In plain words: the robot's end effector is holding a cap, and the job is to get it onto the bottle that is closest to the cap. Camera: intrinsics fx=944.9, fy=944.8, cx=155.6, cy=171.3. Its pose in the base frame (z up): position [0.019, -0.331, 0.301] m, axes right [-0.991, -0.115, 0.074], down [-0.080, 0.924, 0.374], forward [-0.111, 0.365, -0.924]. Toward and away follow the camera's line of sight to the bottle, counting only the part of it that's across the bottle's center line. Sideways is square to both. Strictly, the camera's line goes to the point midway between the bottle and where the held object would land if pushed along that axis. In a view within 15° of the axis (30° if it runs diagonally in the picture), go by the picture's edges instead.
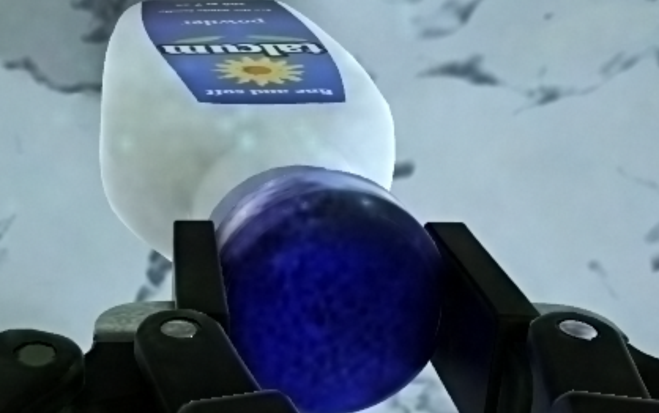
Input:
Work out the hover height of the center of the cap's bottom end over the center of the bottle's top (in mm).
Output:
16.3
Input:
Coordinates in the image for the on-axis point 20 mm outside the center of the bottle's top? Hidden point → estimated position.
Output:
(314, 302)
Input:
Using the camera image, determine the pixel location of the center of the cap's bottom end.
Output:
(314, 276)
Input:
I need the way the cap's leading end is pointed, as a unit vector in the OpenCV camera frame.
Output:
[-0.02, -0.26, 0.97]
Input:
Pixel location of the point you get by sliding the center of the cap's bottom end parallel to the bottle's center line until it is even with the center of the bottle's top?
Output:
(295, 236)
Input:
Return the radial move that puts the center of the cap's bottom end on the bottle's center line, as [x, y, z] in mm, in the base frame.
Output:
[0.3, 3.2, 0.0]
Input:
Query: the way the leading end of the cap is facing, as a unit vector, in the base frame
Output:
[-0.07, 0.12, -0.99]
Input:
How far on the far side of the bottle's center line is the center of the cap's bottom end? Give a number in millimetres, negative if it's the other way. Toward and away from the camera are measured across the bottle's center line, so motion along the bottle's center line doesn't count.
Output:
-2.6
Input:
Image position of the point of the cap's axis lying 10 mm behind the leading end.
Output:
(325, 298)
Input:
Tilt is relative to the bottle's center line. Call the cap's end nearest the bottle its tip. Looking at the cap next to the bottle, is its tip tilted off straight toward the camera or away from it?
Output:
Its tip is tilted off away from the camera.
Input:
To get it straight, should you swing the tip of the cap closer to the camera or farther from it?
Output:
closer
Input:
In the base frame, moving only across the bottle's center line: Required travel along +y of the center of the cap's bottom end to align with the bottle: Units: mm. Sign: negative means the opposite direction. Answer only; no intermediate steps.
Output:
3.2
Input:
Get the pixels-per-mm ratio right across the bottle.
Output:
5.2
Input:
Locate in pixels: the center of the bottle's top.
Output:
(290, 251)
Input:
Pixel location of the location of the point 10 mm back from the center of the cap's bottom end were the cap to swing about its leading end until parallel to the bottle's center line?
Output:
(327, 305)
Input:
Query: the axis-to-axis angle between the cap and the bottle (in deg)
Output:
8
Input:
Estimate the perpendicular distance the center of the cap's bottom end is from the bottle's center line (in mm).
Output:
3.2
